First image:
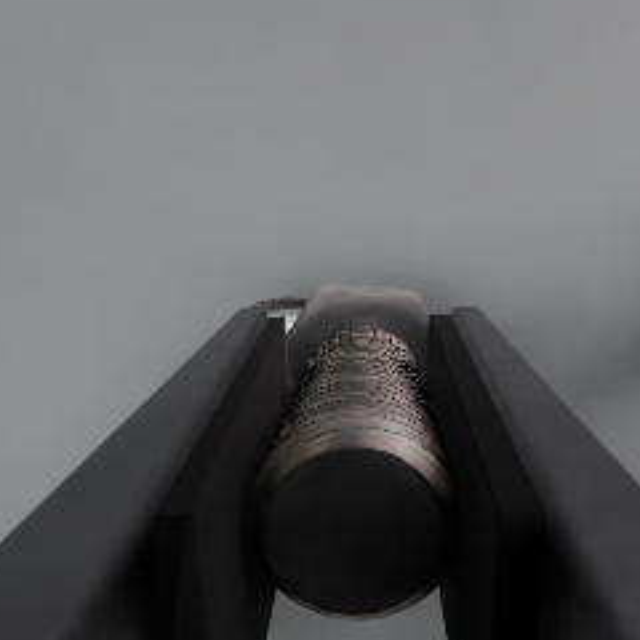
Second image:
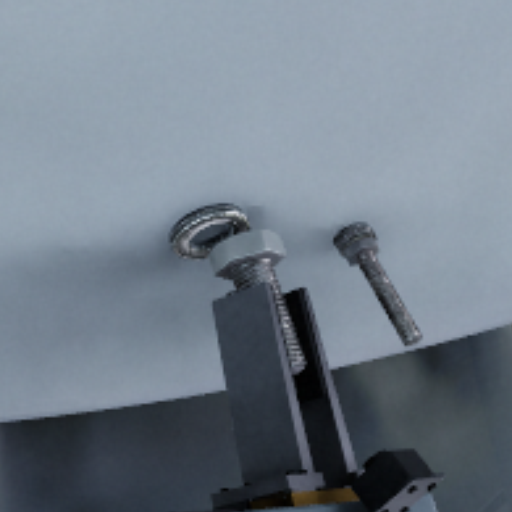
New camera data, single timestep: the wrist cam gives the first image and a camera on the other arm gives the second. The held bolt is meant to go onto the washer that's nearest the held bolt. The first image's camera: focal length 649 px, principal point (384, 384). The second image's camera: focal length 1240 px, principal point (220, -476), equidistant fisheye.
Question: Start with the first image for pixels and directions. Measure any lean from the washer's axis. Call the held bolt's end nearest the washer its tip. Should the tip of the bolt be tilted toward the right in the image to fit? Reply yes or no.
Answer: yes
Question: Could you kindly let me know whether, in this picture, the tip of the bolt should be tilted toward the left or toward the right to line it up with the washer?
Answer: The tip should be tilted toward the right.
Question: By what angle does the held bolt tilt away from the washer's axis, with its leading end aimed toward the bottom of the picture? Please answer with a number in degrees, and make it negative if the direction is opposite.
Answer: -10
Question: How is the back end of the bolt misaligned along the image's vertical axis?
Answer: Tilted down
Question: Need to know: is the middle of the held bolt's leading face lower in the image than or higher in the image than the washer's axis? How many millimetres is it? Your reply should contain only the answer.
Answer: 5.1 mm higher
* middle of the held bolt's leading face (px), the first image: (363, 367)
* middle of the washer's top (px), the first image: (288, 392)
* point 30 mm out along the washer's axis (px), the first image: (247, 408)
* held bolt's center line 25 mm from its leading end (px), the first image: (361, 403)
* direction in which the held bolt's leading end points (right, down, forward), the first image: [-0.02, -0.24, 0.97]
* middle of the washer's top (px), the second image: (211, 237)
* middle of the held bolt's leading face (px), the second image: (243, 243)
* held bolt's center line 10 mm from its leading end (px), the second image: (249, 262)
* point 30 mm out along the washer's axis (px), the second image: (236, 289)
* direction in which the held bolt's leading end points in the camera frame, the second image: [-0.27, -0.56, 0.79]
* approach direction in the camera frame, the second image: [-0.36, -0.39, 0.85]
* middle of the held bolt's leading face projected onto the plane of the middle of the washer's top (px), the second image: (240, 237)
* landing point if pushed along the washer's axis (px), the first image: (364, 366)
